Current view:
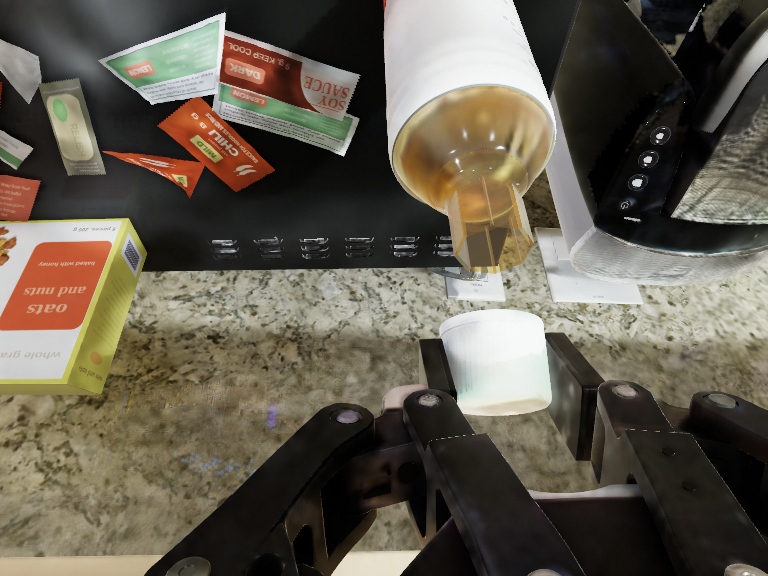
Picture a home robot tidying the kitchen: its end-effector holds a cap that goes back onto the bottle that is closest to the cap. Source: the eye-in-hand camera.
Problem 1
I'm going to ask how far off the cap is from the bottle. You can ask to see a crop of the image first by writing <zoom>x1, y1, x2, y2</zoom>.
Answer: <zoom>320, 230, 600, 510</zoom>
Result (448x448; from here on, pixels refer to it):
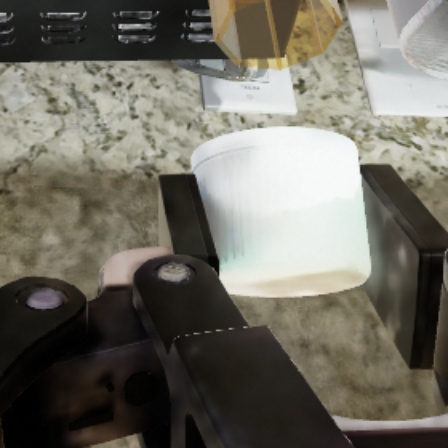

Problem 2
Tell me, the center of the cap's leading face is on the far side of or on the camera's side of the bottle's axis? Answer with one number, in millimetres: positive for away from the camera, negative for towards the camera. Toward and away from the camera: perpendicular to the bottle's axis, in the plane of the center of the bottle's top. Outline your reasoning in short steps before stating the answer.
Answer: Leading end at x=272, y=155, bottle at x=277, y=32
Gap along the axis ≈ 28.4 mm
Pushed straight on, it lands at x=251, y=43
Its miss has a component of 5.4 px away from the camera
Scale that way ≈ 2.95 px/mm
Offset = 5.4 / 2.95 = 1.8 mm
So: 1.8

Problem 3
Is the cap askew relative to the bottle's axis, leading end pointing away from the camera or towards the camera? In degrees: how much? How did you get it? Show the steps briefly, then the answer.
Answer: If it were straight, the cap would be seen about 59° from end-on
It's seen about 70° from end-on
Its rear end leans 70 - 59 = 11° away from the camera, so its leading end points towards the camera
So: towards, 11°

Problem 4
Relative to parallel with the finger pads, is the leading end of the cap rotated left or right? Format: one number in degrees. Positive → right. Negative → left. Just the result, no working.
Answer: 3

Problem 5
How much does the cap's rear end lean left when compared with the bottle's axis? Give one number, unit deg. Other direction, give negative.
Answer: 6
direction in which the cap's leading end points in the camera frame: [0.02, -0.91, 0.41]
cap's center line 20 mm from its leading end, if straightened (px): x=289, y=249
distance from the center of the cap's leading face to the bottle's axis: 6.1 mm
